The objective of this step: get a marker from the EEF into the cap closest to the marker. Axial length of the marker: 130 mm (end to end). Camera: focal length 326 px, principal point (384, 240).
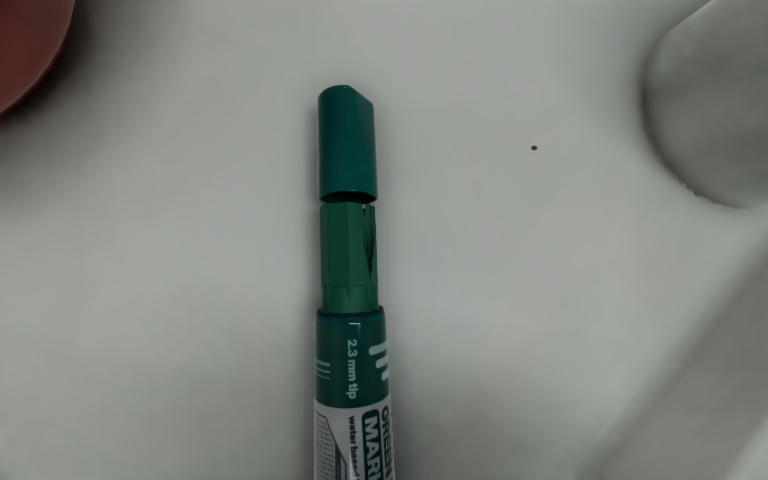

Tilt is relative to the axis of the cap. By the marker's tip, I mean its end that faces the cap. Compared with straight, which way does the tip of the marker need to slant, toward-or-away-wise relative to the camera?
Away from the camera

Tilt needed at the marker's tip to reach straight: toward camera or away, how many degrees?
Away, 3°

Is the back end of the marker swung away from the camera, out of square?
Yes

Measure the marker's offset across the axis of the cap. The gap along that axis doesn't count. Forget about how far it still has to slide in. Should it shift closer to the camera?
No

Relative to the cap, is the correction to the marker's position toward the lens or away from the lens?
Away from the lens

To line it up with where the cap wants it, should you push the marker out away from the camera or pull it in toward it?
Push out
